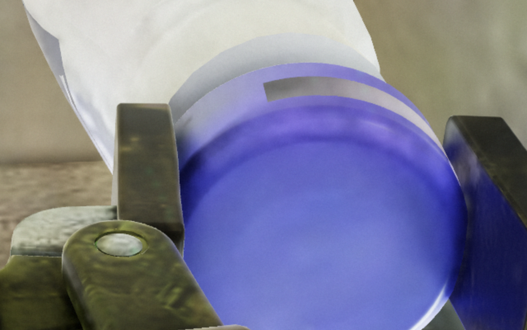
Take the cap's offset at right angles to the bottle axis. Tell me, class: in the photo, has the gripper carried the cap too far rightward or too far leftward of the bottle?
It has carried it too far rightward.
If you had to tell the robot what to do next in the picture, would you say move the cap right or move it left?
I'd say move it left.
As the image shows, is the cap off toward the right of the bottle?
Yes
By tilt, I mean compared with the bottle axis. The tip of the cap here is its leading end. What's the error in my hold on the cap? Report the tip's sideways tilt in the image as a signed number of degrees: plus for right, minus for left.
9°
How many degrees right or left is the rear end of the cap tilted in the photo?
9° left.
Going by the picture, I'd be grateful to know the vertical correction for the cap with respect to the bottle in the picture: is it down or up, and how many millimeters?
Up, 3 mm
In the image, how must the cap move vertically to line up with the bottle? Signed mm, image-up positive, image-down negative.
+3 mm
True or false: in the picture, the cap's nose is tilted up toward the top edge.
True
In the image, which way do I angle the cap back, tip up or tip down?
Tip down
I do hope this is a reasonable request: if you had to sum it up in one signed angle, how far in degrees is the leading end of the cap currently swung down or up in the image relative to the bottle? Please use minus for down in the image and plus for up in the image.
+4°
